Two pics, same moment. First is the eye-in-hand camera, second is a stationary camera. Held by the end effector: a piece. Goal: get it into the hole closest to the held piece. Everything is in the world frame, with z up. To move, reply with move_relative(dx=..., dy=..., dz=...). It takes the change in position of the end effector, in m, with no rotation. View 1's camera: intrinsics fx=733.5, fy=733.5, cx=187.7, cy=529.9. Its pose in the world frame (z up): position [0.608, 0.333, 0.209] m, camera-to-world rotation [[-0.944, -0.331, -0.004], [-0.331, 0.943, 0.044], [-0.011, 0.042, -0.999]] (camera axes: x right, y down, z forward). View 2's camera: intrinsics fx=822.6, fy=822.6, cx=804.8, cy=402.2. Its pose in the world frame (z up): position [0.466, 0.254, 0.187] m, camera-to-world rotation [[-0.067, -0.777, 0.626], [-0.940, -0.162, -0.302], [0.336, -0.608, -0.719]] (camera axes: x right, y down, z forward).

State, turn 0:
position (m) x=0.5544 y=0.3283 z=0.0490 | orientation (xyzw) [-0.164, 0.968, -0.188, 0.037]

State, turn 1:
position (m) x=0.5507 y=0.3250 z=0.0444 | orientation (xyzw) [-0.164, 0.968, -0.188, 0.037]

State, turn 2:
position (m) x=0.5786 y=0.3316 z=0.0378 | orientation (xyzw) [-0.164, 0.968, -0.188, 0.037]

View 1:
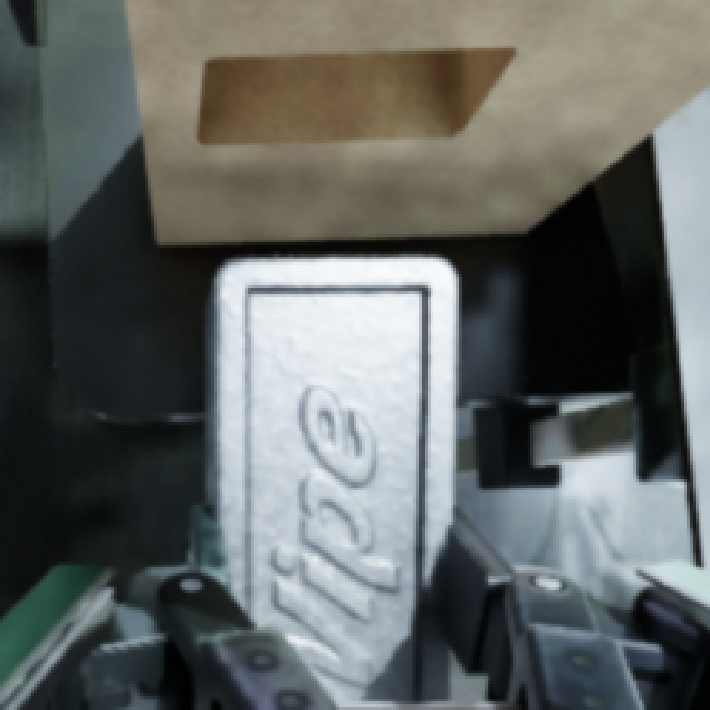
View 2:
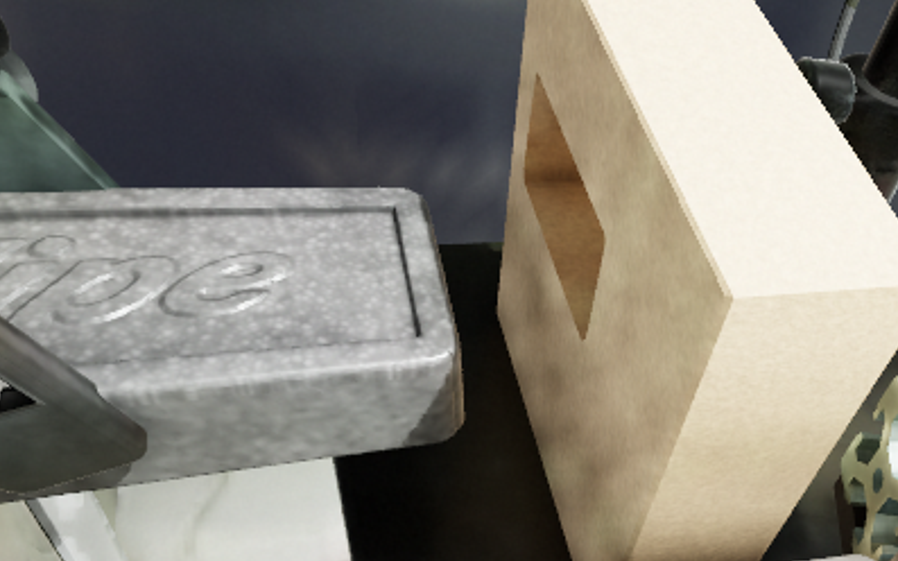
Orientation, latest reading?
[-0.164, 0.968, -0.188, 0.037]
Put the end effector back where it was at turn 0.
move_relative(dx=-0.0242, dy=-0.0033, dz=0.0112)
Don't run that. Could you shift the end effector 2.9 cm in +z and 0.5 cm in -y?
move_relative(dx=0.0000, dy=-0.0050, dz=0.0290)
